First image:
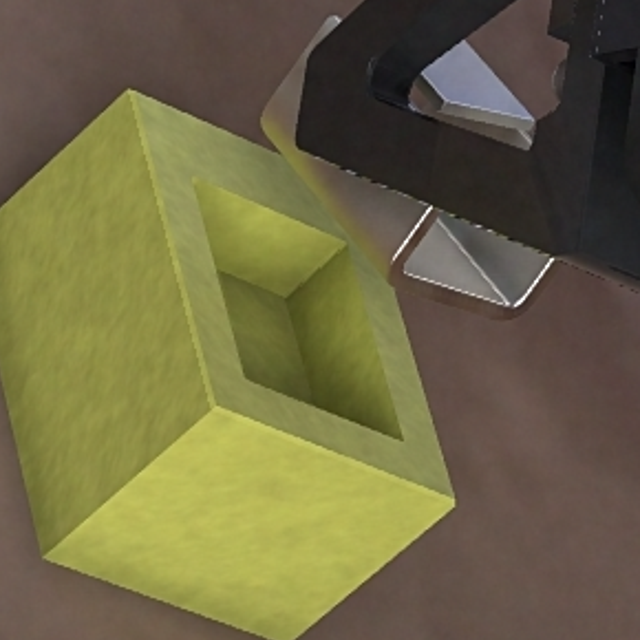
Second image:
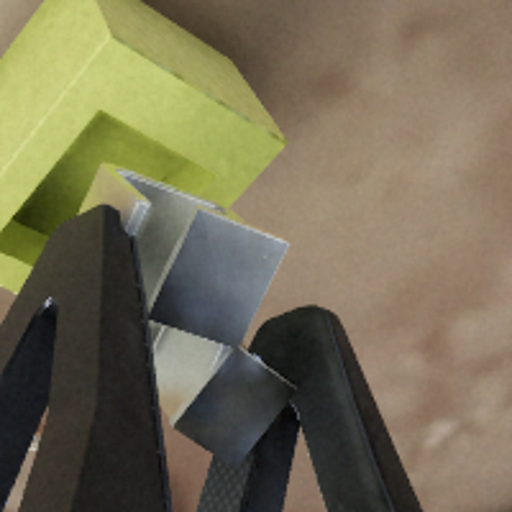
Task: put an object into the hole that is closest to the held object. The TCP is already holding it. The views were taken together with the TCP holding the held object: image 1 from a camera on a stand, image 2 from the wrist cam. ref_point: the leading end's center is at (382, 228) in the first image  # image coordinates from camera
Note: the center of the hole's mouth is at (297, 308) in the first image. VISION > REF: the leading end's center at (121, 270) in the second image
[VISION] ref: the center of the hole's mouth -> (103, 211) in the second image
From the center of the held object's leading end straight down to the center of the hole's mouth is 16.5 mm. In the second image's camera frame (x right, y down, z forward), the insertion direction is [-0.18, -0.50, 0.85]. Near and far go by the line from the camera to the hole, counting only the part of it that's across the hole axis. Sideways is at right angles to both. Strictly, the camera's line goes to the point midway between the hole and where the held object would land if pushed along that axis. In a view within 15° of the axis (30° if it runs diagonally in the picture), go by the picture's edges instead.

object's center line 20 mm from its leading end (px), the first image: (474, 100)
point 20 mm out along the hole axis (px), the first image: (404, 214)
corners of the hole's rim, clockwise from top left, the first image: (190, 175), (346, 241), (404, 442), (244, 379)
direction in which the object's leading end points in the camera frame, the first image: [-0.56, 0.77, 0.29]
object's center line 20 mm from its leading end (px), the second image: (173, 331)
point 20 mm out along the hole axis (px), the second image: (128, 286)
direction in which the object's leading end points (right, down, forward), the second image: [-0.32, -0.26, 0.91]
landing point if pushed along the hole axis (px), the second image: (101, 209)
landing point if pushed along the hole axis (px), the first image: (293, 306)

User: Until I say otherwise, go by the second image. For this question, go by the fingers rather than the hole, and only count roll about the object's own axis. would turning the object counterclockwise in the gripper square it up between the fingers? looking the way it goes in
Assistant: no

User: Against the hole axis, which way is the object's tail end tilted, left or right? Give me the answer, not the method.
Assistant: right

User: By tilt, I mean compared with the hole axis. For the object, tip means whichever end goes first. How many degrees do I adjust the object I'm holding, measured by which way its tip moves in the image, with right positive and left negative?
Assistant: 12°

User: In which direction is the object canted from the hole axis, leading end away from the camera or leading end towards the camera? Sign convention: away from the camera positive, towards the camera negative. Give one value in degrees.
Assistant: 11

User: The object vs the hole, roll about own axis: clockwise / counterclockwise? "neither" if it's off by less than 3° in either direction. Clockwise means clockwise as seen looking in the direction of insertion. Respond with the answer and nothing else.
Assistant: counterclockwise

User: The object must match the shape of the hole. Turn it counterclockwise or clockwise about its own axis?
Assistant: clockwise

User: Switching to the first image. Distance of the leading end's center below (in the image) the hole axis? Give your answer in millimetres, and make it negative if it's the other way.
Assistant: -1

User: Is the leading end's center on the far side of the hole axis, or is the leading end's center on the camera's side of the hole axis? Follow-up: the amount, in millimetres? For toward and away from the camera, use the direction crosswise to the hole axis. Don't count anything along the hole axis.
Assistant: 0 mm
